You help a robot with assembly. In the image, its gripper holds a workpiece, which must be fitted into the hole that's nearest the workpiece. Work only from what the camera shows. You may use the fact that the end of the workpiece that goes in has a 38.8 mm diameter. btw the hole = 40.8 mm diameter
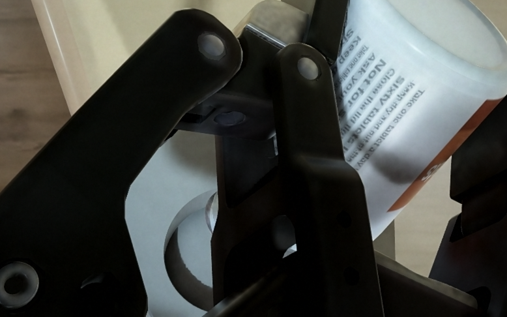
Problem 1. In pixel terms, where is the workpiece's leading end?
[264, 232]
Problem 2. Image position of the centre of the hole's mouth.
[231, 247]
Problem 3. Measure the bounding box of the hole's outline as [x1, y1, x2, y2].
[163, 186, 294, 314]
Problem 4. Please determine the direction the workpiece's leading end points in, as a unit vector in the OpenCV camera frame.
[-0.56, 0.72, 0.41]
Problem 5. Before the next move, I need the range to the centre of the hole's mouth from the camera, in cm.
22.7 cm
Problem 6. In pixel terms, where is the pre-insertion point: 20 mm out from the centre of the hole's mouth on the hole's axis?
[237, 225]
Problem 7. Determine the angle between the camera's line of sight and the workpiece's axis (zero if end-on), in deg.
49°
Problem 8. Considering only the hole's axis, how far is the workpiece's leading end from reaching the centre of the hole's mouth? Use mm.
21 mm
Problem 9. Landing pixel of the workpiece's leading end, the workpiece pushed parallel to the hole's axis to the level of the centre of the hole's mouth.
[255, 254]
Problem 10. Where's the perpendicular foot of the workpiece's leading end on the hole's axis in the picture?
[237, 224]
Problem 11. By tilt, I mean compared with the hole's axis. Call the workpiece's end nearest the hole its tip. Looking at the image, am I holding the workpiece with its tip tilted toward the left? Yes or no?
Yes
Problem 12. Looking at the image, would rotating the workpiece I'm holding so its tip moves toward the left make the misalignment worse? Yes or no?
Yes
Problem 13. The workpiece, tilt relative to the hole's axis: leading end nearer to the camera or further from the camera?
nearer
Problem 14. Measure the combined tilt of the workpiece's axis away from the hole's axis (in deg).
30°
